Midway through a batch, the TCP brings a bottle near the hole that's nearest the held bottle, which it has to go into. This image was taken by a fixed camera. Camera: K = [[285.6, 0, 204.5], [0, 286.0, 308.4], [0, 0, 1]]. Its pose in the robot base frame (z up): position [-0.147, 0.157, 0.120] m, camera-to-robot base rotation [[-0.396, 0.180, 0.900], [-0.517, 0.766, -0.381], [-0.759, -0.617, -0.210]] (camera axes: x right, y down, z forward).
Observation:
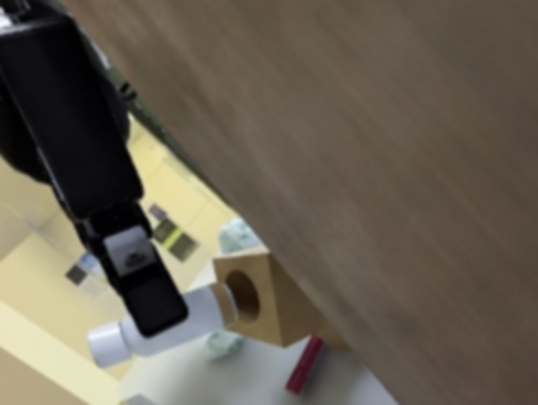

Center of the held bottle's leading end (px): (228, 301)
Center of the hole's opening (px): (241, 297)
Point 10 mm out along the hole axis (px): (223, 303)
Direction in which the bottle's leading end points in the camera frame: [0.93, -0.33, 0.18]
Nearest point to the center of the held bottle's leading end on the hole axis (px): (229, 301)
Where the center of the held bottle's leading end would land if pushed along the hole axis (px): (240, 297)

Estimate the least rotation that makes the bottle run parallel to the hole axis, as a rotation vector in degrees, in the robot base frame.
[0, -9, 13]

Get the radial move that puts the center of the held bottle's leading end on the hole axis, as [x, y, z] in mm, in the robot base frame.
[-0.2, -0.1, 0.1]

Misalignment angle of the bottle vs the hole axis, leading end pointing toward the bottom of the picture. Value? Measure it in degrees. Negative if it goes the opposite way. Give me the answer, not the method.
-1

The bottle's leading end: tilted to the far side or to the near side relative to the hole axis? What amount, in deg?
15 deg to the near side

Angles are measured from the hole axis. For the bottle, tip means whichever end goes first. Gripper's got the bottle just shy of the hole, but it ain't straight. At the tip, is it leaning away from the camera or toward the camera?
Toward
